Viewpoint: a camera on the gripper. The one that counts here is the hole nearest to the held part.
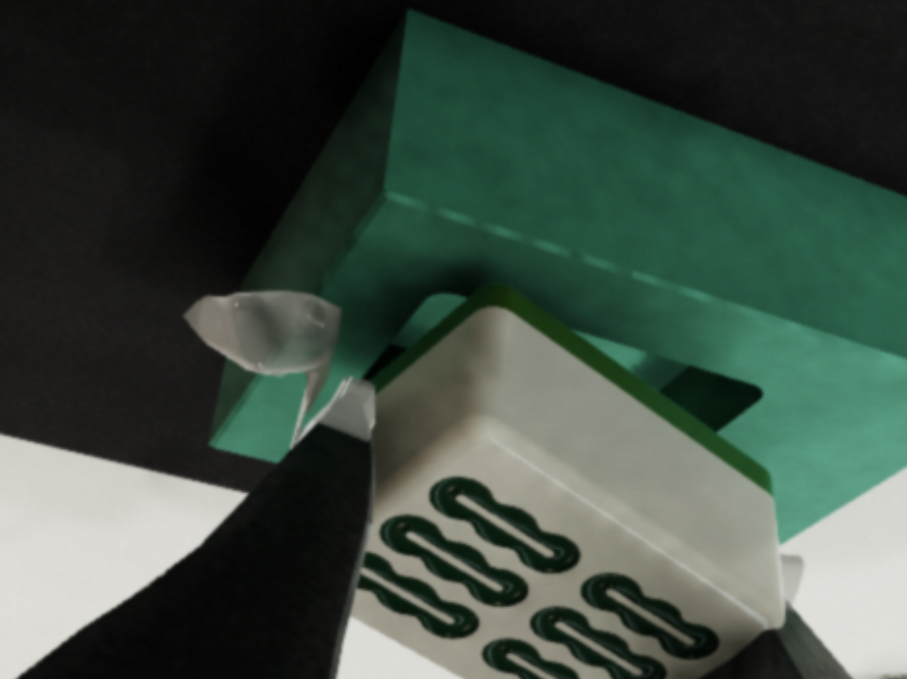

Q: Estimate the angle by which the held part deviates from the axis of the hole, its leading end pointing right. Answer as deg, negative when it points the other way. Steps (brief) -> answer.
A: Leading end at [546, 450]
20 mm back along its center line: [535, 592]
If it were straight, that would be at [539, 618]
The difference has a component of 4.9 px left
At about 9.45 px/mm, that's 4.9 / 9.45 = 0.5 mm
Its back end leans asin(0.5 / 20) = 1° that way, so its leading end points right
=> +1
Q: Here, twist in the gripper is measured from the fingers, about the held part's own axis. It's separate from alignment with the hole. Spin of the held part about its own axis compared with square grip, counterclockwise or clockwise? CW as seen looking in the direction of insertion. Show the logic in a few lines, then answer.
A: Across its leading end, its midline runs from [397, 352] to [679, 539]
Square in the fingers, that would run from [374, 377] to [705, 518]
So it's rolled about 13° clockwise
=> clockwise
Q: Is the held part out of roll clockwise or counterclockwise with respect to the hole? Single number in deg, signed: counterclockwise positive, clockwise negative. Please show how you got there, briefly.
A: Across its leading end, its midline runs from [397, 352] to [679, 539]
Matched to the hole, that would run from [371, 381] to [708, 515]
So it's rolled about 14° clockwise
=> -14
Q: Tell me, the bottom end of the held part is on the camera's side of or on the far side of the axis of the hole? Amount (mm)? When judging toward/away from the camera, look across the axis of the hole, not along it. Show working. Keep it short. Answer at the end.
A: Leading end at [546, 450], hole at [546, 403]
Gap along the axis ≈ 10.3 mm
Pushed straight in, it lands at [549, 373]
Its miss has a component of 30.1 px towards the camera
Scale that way ≈ 4.09 px/mm
Offset = 30.1 / 4.09 = 7.4 mm
=> camera's side, 7.4 mm
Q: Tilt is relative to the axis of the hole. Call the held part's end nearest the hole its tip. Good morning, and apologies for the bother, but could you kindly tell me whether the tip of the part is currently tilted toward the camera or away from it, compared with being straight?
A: Away
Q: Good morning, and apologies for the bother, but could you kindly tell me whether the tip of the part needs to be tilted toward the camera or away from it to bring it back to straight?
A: Toward
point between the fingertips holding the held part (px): [540, 489]
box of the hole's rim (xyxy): [330, 288, 772, 495]
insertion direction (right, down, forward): [0.03, -0.80, 0.60]
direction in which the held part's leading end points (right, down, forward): [0.04, -0.60, 0.80]
